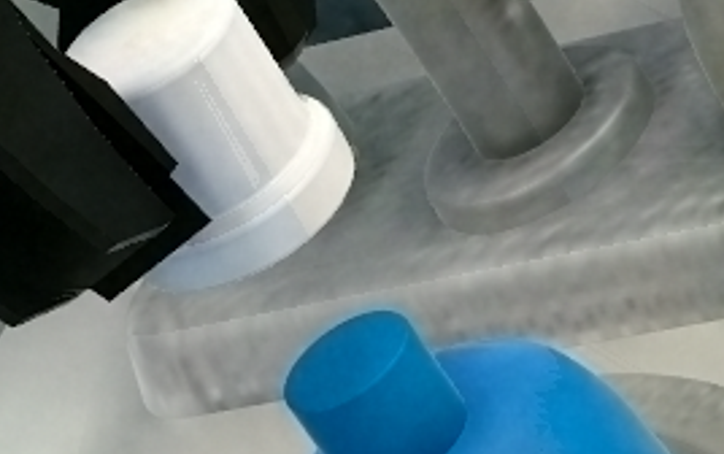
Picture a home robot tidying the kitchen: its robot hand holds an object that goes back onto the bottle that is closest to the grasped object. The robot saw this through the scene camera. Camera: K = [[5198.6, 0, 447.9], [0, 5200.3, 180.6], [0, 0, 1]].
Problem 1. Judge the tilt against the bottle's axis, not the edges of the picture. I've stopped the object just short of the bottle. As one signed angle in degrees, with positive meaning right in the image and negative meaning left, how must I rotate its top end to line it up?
-4°
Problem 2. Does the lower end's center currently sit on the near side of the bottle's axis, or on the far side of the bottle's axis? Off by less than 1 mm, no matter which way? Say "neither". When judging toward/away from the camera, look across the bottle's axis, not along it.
neither
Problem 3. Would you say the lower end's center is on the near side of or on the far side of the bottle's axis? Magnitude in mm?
far side, 0.6 mm
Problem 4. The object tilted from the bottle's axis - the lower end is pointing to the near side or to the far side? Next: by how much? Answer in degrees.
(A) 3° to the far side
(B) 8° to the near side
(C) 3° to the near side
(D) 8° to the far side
A
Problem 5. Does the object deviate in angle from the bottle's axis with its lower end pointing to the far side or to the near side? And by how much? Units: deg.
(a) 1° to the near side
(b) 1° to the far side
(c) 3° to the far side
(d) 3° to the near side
c
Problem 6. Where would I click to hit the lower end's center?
[245, 213]
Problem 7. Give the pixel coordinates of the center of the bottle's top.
[344, 358]
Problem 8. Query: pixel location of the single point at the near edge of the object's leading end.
[280, 263]
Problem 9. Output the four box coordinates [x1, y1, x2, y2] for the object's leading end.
[135, 132, 356, 295]
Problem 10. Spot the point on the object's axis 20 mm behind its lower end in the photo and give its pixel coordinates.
[156, 63]
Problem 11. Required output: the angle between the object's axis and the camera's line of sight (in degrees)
61°
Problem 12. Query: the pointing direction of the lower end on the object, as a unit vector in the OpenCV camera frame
[0.43, 0.76, 0.49]
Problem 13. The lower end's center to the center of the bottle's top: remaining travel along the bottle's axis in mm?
20.3 mm
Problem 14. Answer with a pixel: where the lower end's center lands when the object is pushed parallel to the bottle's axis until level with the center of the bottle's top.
[345, 355]
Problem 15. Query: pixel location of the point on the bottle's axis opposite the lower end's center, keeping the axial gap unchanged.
[244, 217]
